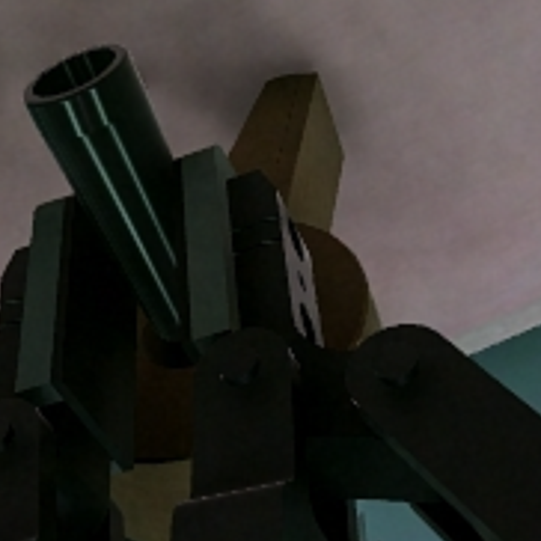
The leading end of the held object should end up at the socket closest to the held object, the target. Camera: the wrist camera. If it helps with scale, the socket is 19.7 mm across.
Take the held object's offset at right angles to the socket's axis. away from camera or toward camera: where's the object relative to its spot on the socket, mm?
toward camera, 13.7 mm
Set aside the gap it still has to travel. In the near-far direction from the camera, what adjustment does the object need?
Move it farther from the camera.
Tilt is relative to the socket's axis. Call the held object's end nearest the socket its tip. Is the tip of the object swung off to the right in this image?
Yes.
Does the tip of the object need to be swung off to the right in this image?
No.
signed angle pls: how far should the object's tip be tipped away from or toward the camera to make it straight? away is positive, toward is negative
+6°
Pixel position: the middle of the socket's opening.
[194, 327]
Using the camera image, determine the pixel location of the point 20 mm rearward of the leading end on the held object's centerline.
[141, 210]
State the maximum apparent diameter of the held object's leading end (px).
83 px
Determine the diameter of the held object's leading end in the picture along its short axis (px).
43 px
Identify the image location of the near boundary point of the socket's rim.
[209, 360]
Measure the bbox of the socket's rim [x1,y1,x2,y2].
[140, 288, 250, 368]
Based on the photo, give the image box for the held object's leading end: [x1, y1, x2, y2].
[154, 289, 231, 342]
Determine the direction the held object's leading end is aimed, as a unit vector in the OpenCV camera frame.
[0.39, 0.79, 0.48]
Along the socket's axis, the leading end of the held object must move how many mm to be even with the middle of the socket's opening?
12.7 mm
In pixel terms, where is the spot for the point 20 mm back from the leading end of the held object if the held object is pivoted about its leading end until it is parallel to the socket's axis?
[147, 214]
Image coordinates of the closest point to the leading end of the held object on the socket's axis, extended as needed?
[169, 270]
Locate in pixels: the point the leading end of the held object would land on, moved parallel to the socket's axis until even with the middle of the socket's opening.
[218, 373]
